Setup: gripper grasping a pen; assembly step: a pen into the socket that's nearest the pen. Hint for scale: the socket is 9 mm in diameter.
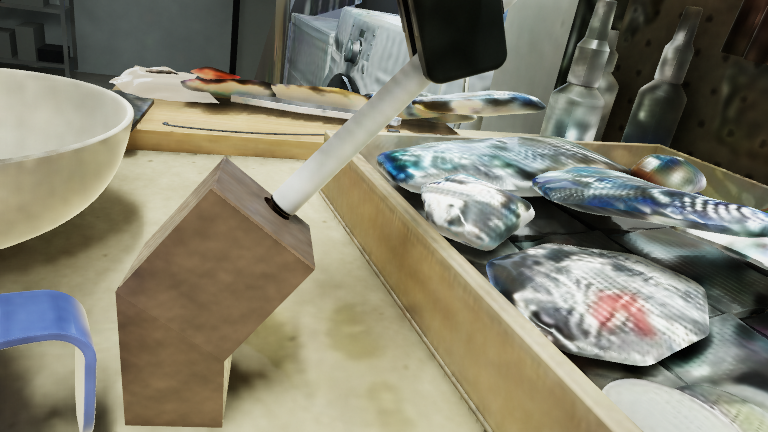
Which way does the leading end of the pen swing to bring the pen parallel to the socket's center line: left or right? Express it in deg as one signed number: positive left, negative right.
-2.1

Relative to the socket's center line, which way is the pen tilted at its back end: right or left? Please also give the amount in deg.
2.1° right

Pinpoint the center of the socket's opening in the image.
(276,208)

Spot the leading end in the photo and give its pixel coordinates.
(280,207)

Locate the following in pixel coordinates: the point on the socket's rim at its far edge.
(279,205)

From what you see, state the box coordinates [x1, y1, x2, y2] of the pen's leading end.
[269, 196, 290, 218]

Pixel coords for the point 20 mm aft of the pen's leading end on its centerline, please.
(331,157)

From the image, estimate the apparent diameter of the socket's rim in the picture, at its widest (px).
33

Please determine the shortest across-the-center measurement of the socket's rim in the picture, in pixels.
8

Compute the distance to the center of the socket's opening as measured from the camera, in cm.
14.5 cm

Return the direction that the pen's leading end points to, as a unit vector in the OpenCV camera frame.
[-0.73, 0.68, 0.12]

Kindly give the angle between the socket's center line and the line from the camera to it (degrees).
75.3

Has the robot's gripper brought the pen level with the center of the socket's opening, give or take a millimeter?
Yes

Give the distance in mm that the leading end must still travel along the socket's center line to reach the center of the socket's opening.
1 mm

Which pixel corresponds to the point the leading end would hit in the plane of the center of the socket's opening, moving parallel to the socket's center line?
(278,209)

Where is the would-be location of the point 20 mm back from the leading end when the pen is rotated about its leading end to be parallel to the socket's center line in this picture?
(329,155)

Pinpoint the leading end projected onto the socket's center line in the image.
(278,206)
